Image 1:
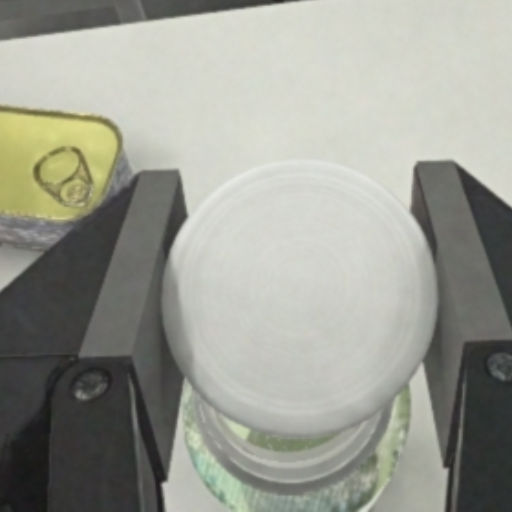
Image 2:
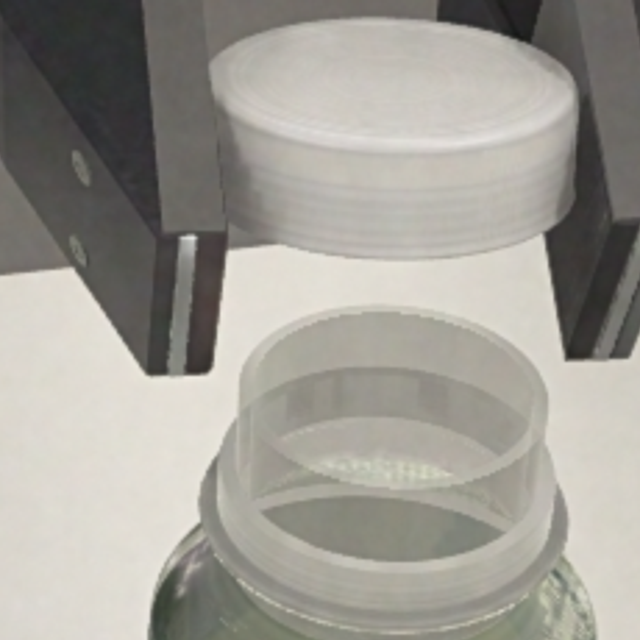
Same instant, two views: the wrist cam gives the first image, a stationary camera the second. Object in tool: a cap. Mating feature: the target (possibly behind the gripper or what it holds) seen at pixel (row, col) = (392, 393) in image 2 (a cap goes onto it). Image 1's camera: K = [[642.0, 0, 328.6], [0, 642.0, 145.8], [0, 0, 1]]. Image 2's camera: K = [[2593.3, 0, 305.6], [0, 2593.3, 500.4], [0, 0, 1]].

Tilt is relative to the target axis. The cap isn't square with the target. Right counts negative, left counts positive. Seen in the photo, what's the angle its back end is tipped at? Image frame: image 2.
2°
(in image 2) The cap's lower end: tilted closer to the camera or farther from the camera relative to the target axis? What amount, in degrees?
9° closer
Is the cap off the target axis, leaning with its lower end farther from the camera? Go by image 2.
No
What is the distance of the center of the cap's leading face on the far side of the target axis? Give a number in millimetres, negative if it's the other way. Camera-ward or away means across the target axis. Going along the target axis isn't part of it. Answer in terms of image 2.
-2.7
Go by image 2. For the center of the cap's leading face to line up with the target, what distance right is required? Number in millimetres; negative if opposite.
2.7
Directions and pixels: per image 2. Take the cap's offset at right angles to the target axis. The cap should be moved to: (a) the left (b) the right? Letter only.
b
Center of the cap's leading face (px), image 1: [302, 299]
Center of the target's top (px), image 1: [290, 361]
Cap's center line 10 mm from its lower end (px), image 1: [300, 287]
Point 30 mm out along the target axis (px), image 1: [280, 310]
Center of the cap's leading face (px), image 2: [385, 184]
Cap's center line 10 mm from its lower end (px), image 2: [389, 93]
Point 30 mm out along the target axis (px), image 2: [414, 161]
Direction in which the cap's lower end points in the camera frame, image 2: [-0.02, 0.87, 0.49]
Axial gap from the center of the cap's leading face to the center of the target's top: 28.5 mm
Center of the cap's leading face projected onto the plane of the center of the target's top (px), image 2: [368, 404]
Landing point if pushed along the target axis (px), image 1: [306, 349]
